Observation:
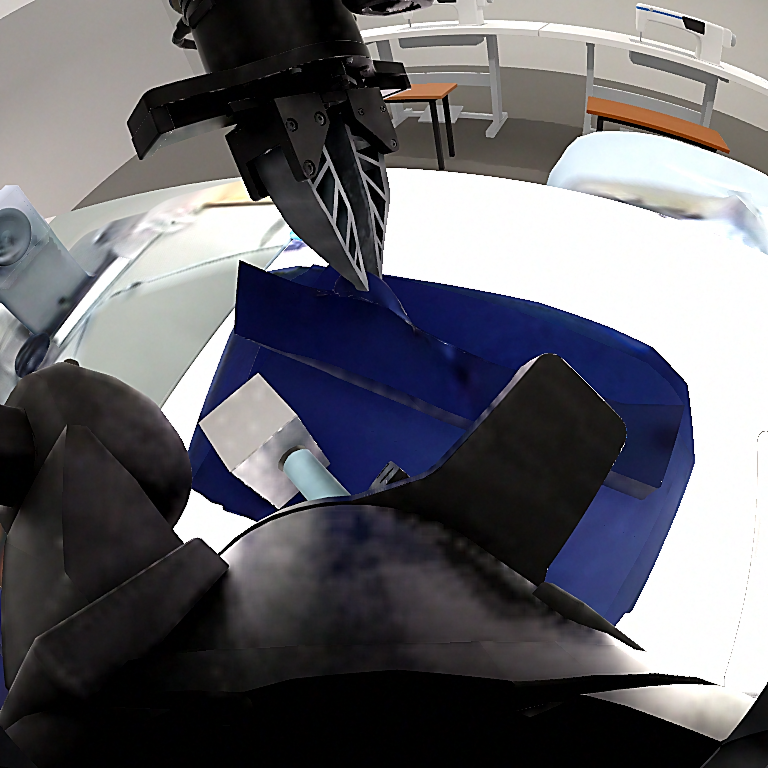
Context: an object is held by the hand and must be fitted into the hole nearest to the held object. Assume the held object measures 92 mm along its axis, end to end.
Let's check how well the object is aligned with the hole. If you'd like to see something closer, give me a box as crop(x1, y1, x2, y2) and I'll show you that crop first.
crop(260, 420, 360, 520)
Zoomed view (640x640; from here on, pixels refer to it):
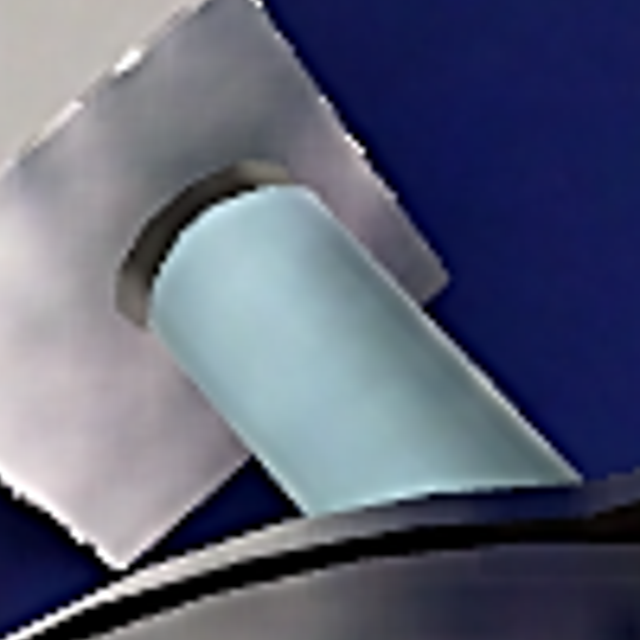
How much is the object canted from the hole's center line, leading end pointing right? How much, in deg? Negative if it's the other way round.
+1
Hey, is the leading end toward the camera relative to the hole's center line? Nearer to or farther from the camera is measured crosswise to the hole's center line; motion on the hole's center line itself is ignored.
Yes
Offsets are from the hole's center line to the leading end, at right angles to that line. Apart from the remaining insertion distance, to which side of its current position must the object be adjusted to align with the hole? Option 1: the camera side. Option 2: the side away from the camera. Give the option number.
2
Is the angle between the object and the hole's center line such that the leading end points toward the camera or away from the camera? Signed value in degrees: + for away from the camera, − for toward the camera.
+2
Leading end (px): (222, 248)
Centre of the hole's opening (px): (208, 247)
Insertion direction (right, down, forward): [-0.68, -0.54, 0.50]
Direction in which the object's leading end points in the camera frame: [-0.66, -0.53, 0.53]
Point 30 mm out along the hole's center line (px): (426, 492)
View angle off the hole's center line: 58 degrees
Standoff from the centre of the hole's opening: 2.3 mm
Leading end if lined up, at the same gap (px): (224, 265)
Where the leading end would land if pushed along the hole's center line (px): (206, 230)
